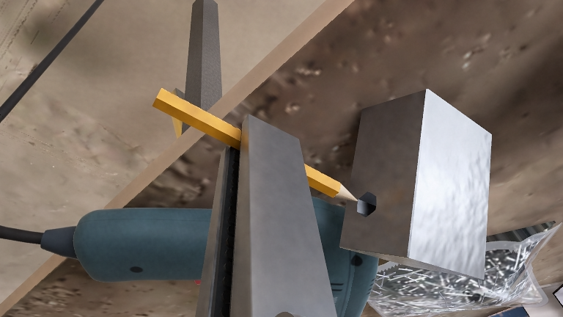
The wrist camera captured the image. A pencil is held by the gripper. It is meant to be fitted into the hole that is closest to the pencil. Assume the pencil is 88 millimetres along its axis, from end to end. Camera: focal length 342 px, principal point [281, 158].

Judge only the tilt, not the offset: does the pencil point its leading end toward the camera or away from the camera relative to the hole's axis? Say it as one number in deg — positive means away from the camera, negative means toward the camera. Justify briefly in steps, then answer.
Leading end at [357, 200]
50 mm back along its center line: [255, 148]
If it were straight, that would be at [257, 163]
The difference has a component of 9.2 px away from the camera
At about 1.21 px/mm, that's 9.2 / 1.21 = 7.6 mm
Its rear end leans asin(7.6 / 50) = 9° that way, so its leading end points toward the camera
Answer: -9

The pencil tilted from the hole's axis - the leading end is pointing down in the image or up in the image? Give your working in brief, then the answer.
Leading end at [357, 200]
50 mm back along its center line: [255, 148]
If it were straight, that would be at [257, 163]
The difference has a component of 13.7 px up in the image
At about 2.79 px/mm, that's 13.7 / 2.79 = 4.9 mm
Its rear end leans asin(4.9 / 50) = 6° that way, so its leading end points down in the image
Answer: down

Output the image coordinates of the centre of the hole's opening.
[366, 204]

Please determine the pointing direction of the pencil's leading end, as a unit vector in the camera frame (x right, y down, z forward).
[0.83, 0.43, 0.35]

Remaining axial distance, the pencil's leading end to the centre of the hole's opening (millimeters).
4.2 mm

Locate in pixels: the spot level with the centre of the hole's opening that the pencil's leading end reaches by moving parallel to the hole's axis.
[364, 203]
